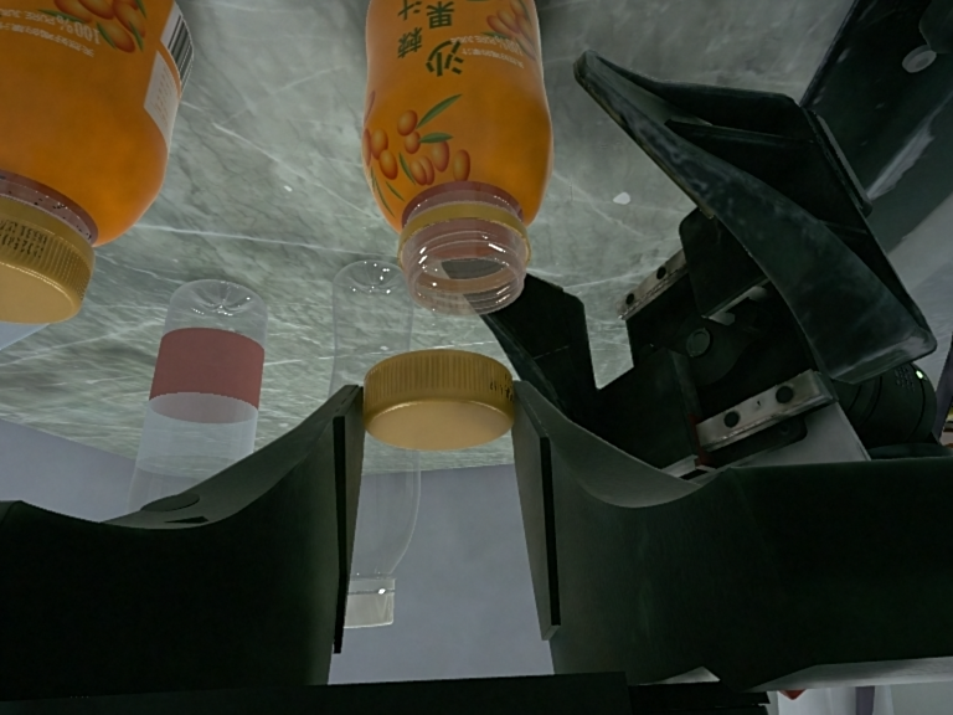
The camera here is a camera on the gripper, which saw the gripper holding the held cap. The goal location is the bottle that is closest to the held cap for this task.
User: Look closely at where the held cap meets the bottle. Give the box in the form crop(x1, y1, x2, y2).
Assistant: crop(270, 170, 600, 500)
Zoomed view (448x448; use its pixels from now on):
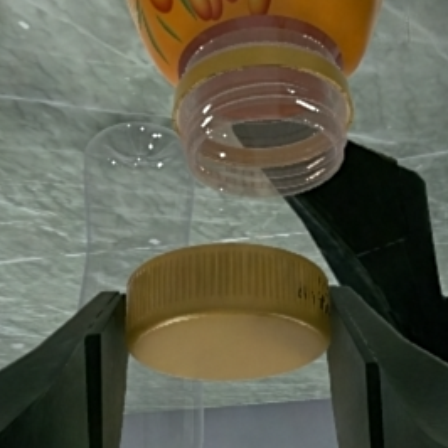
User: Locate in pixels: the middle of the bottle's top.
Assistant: [265, 161]
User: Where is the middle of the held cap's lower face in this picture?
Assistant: [228, 290]
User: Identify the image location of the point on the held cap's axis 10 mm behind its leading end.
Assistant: [229, 336]
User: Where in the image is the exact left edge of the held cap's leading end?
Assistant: [128, 293]
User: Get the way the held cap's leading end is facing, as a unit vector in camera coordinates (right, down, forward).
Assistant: [-0.04, -0.88, 0.47]
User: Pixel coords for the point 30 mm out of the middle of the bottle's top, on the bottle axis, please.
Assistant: [272, 289]
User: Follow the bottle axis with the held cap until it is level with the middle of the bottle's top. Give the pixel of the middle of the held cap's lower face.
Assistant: [225, 163]
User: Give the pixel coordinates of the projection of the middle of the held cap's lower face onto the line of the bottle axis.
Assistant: [272, 288]
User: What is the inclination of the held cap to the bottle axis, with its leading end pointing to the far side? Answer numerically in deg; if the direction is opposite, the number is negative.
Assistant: 4
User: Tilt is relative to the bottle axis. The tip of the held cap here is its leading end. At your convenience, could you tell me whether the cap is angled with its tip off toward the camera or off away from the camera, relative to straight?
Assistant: Away
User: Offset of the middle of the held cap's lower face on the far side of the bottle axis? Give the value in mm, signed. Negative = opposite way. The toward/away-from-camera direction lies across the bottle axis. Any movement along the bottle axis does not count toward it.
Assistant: 0.2
